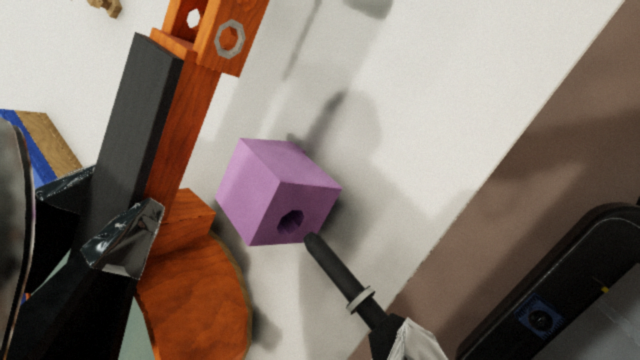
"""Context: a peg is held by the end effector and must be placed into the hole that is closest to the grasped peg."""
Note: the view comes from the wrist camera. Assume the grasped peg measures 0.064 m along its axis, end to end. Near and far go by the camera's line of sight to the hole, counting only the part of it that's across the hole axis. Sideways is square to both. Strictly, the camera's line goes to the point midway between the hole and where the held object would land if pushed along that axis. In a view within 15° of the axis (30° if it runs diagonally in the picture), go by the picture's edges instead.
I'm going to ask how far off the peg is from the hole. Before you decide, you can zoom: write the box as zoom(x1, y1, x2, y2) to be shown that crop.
zoom(230, 150, 360, 280)
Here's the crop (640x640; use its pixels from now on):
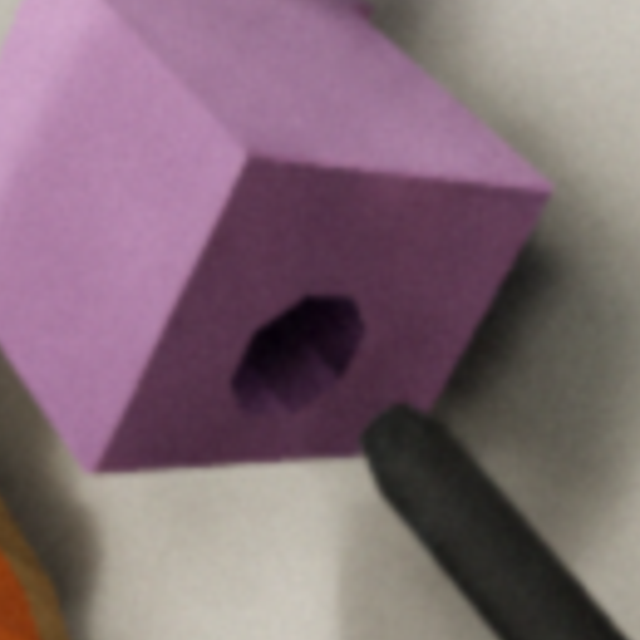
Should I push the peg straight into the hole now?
No. Swing the peg's tail end 13 degrees towards the camera, pivoting on its leading end. Then guide it straight in.
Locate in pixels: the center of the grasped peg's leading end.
(382, 422)
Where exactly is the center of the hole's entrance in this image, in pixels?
(299, 357)
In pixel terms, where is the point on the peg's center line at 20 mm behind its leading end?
(546, 621)
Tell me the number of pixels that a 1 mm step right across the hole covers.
12.1
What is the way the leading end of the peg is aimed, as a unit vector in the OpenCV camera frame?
[-0.62, -0.66, 0.43]
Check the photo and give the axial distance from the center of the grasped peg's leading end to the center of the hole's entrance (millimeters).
11.3 mm
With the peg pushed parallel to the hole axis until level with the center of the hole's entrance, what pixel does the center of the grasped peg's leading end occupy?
(306, 334)
